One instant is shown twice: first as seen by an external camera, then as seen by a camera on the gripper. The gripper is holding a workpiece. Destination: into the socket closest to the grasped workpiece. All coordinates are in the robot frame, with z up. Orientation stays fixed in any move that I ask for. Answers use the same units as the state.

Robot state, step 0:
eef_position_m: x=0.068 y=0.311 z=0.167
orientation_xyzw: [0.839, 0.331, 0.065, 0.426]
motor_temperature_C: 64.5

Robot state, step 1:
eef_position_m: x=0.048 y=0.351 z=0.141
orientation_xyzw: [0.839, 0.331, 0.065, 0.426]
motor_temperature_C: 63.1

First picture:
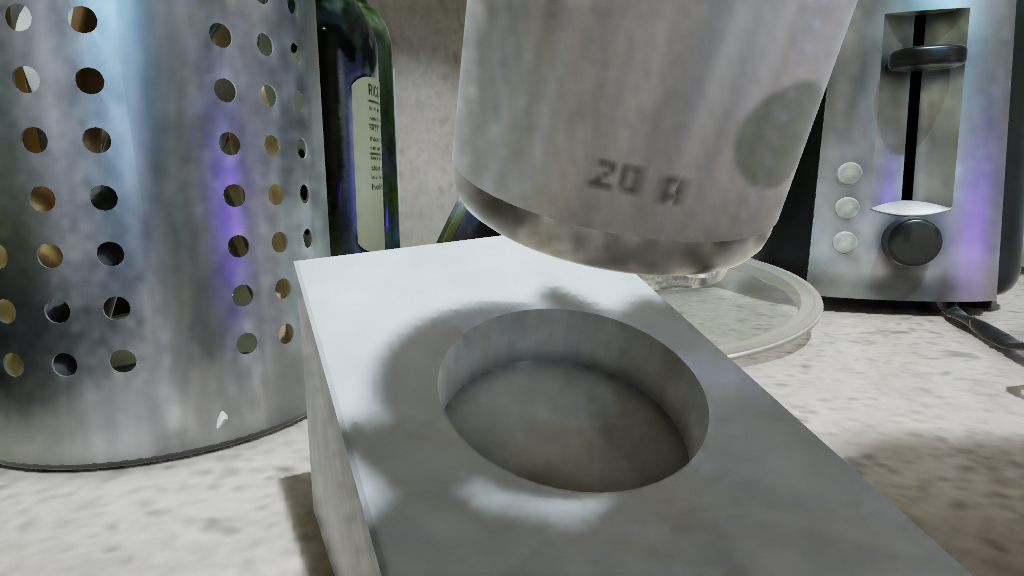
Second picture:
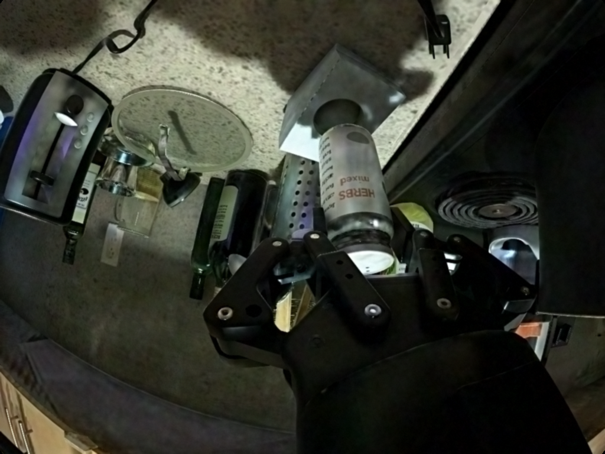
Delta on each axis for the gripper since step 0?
x=-0.020 y=0.040 z=-0.026
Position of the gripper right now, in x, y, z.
x=0.048 y=0.351 z=0.141
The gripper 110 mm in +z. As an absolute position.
x=0.048 y=0.351 z=0.251
